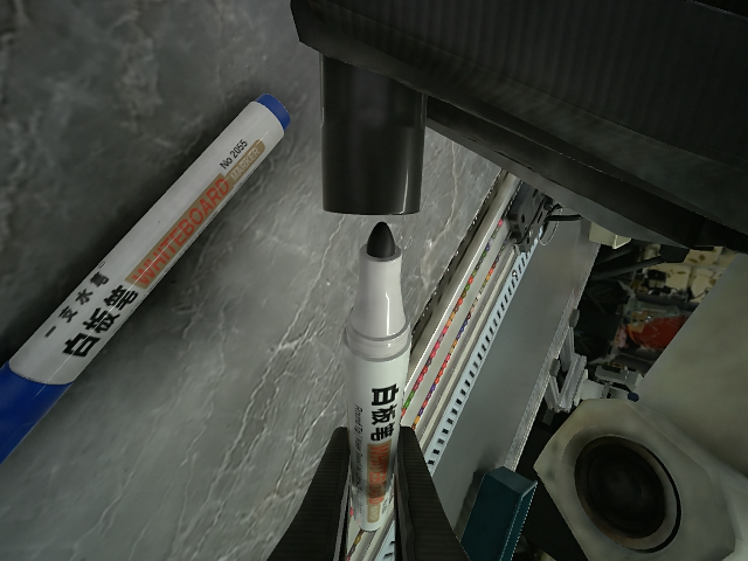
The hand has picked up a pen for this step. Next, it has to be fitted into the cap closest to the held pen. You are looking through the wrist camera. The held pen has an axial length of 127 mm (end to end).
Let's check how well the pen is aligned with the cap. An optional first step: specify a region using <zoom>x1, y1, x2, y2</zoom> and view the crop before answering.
<zoom>210, 180, 460, 430</zoom>
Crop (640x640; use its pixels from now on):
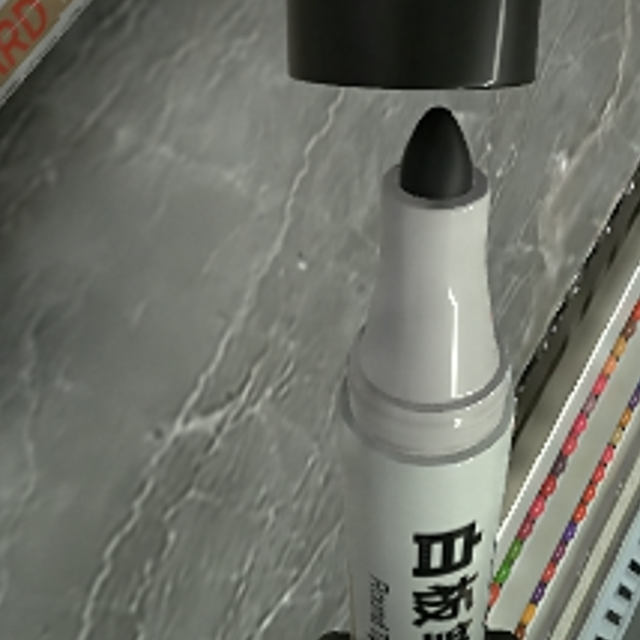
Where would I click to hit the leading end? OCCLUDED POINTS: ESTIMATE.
(438, 107)
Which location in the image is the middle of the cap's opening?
(412, 78)
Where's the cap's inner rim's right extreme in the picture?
(519, 80)
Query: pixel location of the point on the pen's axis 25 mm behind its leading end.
(426, 405)
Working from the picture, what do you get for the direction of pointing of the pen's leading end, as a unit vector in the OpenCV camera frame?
[0.02, -0.82, -0.58]
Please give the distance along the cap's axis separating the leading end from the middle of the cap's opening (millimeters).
2
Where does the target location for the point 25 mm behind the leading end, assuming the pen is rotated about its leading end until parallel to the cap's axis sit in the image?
(428, 472)
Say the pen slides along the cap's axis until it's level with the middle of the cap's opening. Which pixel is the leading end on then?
(439, 78)
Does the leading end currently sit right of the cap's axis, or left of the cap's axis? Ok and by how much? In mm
2 mm right
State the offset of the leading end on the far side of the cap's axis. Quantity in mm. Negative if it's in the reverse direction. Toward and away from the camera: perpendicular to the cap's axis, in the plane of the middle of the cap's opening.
0
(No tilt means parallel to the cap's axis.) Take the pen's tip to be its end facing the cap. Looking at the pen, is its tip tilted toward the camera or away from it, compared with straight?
toward
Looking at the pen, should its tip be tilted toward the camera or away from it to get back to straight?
away
